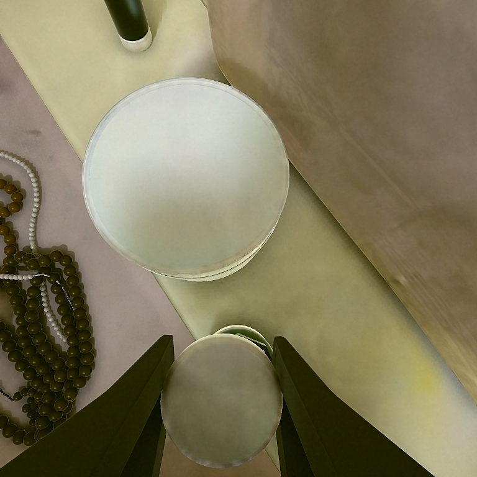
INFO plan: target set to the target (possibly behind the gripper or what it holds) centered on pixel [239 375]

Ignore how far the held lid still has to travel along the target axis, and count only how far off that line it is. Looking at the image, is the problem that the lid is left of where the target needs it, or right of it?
It's left of it.
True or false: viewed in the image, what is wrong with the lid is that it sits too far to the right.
False
